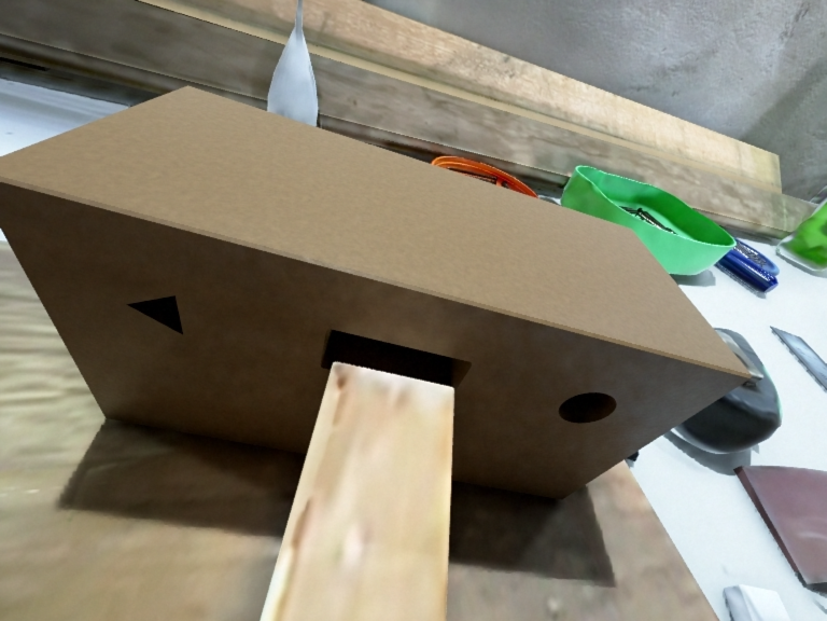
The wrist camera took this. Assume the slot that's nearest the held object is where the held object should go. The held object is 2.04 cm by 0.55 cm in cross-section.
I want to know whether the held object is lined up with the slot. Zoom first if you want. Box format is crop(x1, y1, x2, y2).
crop(290, 260, 630, 600)
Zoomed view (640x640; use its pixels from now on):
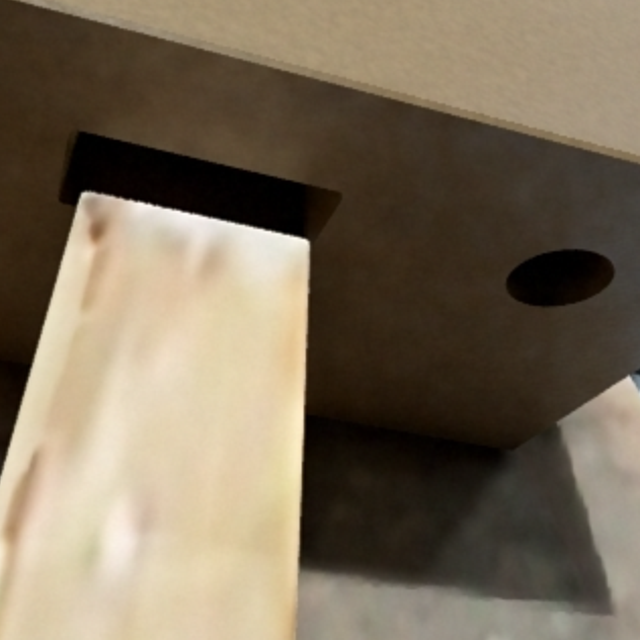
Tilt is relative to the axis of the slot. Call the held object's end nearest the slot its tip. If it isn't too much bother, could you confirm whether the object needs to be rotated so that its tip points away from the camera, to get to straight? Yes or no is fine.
Yes
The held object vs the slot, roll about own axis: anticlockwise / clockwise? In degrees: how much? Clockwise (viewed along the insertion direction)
anticlockwise, 1 deg
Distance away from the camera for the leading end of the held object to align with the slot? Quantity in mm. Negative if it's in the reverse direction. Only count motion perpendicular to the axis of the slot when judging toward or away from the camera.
0
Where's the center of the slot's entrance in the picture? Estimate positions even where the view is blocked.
(197, 197)
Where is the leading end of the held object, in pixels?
(193, 227)
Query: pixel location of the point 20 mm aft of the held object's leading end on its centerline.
(153, 481)
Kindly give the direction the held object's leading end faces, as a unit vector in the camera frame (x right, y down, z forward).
[0.10, -0.78, 0.62]
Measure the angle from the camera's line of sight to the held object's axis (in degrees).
63 deg
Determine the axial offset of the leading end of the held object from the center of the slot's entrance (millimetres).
4 mm
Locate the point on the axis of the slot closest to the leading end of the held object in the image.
(194, 230)
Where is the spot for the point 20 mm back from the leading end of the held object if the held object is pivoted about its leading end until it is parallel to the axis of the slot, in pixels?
(165, 470)
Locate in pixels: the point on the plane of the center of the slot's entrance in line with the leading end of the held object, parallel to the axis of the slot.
(197, 194)
